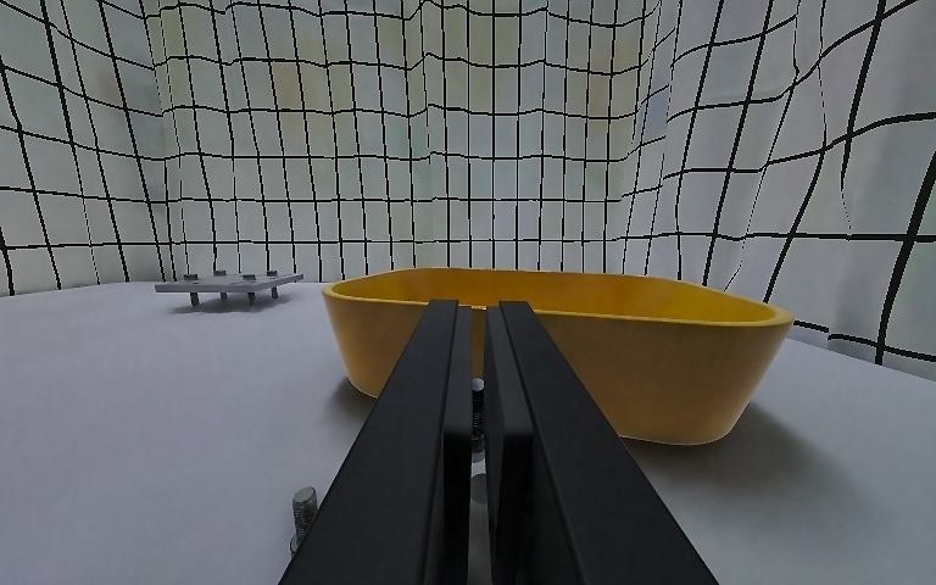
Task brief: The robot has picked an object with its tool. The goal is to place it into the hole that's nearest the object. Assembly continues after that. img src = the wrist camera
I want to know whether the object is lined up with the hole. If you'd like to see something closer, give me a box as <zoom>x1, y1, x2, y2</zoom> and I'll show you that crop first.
<zoom>290, 295, 580, 585</zoom>
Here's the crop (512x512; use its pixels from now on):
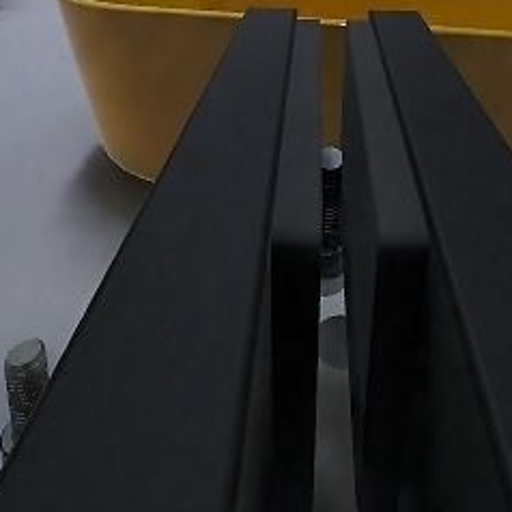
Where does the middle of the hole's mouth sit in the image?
[343, 340]
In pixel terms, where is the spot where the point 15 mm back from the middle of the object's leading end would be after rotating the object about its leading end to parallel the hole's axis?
[325, 184]
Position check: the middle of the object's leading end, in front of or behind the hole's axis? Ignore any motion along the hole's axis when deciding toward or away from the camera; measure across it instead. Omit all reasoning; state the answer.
In front
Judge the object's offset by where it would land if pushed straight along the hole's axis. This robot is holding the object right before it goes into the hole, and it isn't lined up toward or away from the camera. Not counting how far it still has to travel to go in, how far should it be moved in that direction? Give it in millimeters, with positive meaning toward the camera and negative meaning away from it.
-2.1 mm
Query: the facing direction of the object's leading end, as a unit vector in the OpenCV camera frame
[-0.02, 0.86, 0.51]
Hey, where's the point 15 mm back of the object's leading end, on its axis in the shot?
[327, 210]
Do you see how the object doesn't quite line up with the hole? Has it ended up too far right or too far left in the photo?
It's ended up too far left.
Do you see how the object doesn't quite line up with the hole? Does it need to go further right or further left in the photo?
It needs to go further right.
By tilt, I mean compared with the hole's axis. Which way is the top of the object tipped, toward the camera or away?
toward
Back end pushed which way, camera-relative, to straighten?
Away from the camera.
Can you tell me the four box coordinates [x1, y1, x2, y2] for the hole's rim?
[312, 315, 373, 369]
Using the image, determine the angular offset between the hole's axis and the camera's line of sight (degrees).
43
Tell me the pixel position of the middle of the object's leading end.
[324, 270]
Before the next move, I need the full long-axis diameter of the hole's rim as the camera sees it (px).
61
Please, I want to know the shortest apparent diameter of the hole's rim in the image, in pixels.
54
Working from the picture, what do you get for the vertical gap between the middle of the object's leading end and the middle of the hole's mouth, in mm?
15.3
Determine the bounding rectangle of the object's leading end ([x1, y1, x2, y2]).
[297, 244, 350, 298]
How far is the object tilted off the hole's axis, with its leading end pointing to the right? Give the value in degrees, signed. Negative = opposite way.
-1
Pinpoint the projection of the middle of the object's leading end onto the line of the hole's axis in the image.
[345, 261]
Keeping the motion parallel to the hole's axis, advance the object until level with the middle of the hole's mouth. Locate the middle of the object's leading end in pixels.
[322, 350]
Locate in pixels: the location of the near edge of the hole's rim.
[343, 369]
